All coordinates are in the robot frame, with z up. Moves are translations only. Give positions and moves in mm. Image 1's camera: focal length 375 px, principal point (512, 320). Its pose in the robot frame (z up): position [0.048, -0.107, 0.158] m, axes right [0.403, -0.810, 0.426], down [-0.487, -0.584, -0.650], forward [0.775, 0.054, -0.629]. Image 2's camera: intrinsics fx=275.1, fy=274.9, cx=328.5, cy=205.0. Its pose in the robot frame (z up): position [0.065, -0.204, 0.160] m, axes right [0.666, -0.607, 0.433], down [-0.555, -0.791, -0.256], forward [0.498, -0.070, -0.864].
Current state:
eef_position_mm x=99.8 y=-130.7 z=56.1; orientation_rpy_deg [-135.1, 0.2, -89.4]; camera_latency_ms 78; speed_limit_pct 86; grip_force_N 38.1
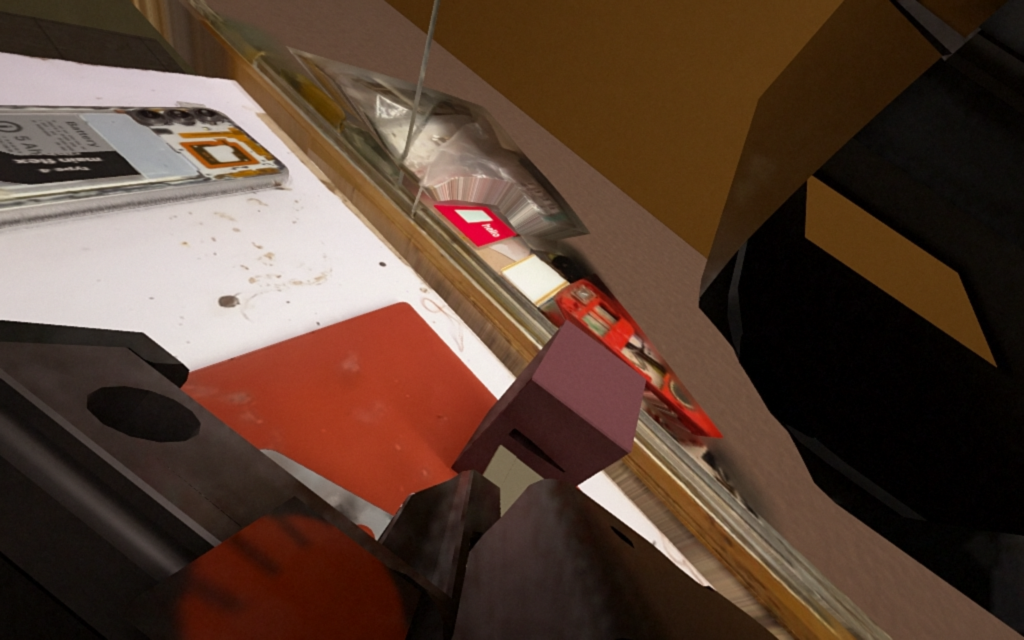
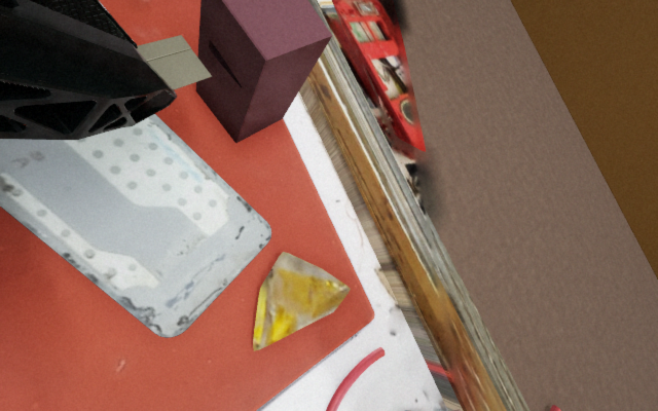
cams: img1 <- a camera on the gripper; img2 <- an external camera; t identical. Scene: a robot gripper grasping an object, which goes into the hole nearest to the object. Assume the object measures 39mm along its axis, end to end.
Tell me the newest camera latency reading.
78 ms
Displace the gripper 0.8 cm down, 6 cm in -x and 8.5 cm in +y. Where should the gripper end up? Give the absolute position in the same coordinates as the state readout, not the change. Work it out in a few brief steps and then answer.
Now at x=99.8 y=-130.7 z=56.1
Move by x=-60.0 y=85.0 z=-8.0
x: 99.8 - 60.0 = 39.8
y: -130.7 + 85.0 = -45.7
z: 56.1 - 8.0 = 48.1
Answer: x=39.8 y=-45.7 z=48.1
